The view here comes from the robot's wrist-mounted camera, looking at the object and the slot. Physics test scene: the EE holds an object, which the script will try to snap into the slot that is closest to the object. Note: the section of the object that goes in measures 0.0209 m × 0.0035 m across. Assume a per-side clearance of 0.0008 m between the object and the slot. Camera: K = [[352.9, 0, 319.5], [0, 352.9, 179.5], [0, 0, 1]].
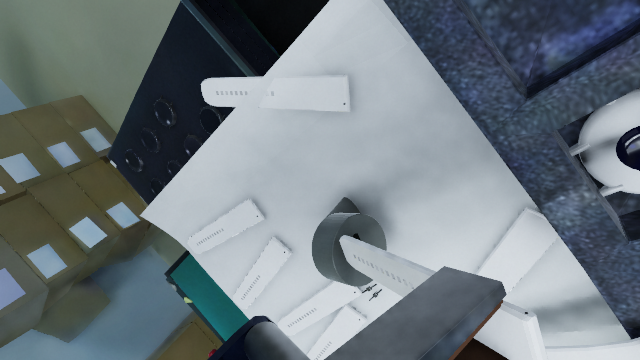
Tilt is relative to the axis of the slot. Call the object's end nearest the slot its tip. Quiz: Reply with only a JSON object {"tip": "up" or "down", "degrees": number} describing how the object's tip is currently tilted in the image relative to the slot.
{"tip": "up", "degrees": 9}
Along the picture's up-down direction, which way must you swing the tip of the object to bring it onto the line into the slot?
Downward
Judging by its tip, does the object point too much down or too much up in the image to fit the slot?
up
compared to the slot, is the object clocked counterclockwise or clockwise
clockwise
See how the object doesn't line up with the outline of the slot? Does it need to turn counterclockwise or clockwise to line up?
counterclockwise
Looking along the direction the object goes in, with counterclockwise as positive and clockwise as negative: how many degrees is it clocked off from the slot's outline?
-5°
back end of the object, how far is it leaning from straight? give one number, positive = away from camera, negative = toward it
-11°
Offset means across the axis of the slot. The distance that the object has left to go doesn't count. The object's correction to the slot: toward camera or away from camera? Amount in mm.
Away from camera, 15 mm.
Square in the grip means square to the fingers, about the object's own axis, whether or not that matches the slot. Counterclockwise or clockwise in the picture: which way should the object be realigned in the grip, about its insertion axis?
counterclockwise
